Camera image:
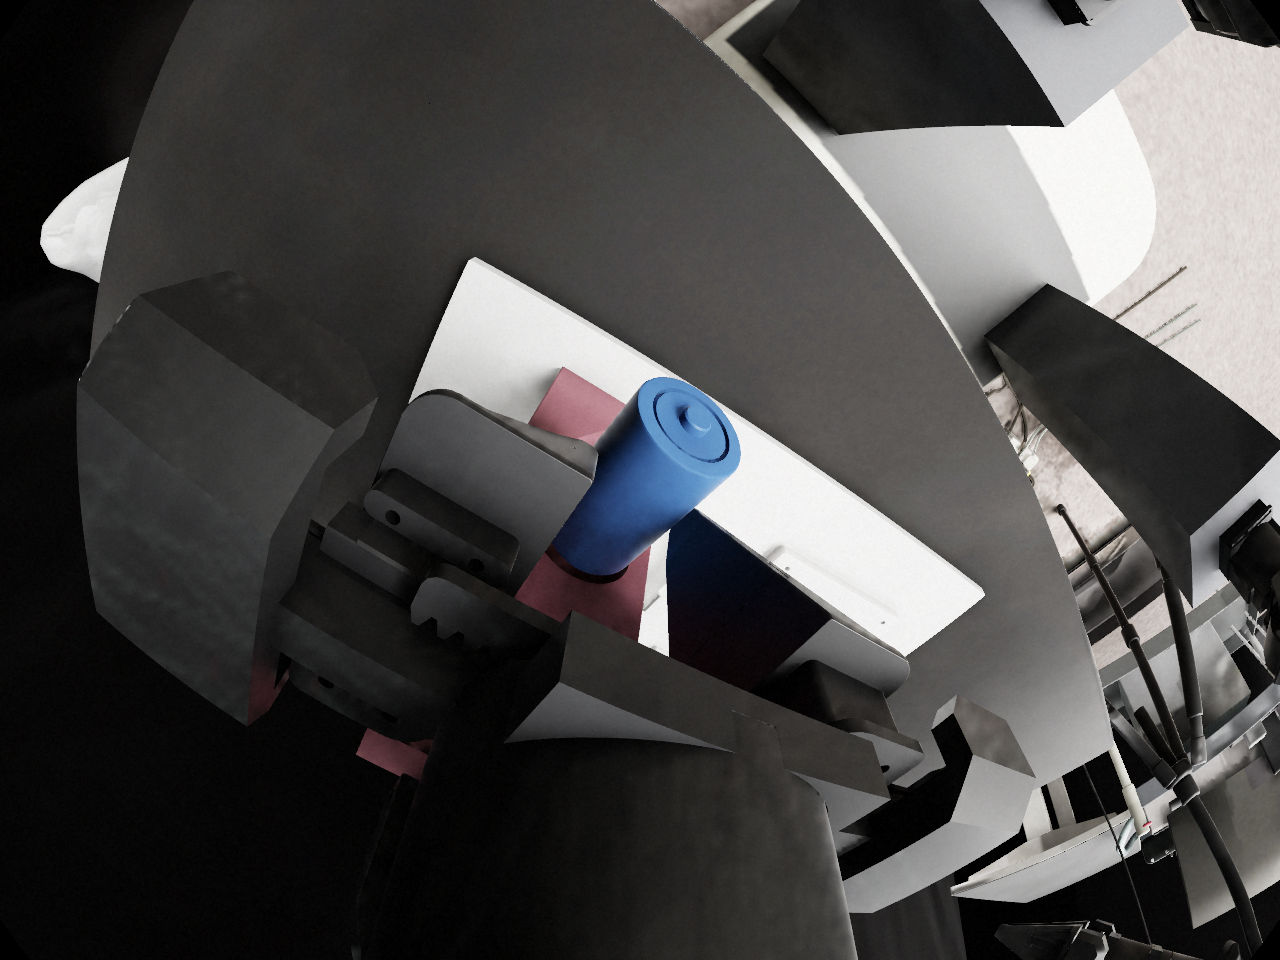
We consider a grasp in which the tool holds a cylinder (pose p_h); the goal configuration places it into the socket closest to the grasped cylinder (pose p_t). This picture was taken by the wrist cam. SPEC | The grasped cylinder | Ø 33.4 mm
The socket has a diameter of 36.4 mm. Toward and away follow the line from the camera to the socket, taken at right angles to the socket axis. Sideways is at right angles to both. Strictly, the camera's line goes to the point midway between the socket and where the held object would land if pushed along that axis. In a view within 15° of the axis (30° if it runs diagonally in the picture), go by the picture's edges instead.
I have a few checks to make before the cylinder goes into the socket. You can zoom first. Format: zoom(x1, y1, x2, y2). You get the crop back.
zoom(340, 330, 700, 690)
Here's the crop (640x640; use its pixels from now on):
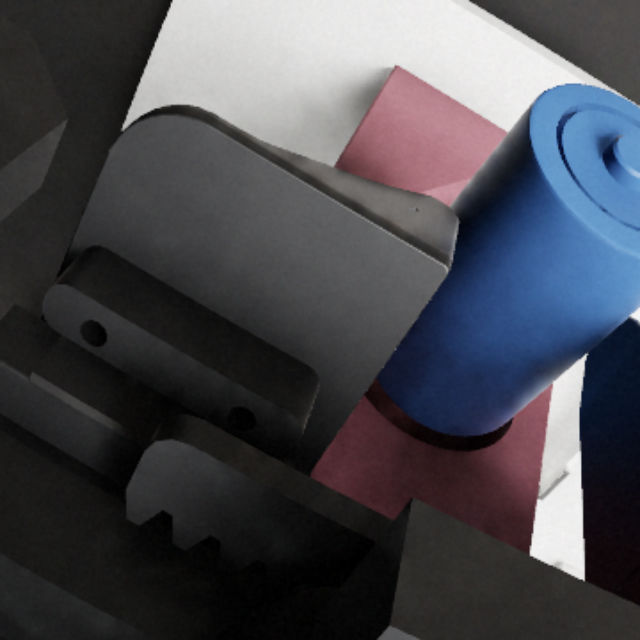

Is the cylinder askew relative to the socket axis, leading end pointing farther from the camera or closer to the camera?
farther

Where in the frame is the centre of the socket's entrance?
(433, 370)

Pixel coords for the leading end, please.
(445, 356)

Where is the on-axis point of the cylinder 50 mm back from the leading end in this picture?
(597, 197)

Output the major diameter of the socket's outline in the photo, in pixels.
192 px

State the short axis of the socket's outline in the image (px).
124 px

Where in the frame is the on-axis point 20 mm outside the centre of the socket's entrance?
(487, 301)

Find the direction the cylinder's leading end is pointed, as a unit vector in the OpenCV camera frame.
[-0.52, 0.54, 0.66]

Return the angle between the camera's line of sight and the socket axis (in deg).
50.2°

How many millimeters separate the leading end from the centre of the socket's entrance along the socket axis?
4.1 mm

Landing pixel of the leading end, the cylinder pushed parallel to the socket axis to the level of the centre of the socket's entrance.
(435, 369)

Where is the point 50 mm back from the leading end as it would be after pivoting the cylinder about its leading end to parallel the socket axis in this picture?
(599, 161)
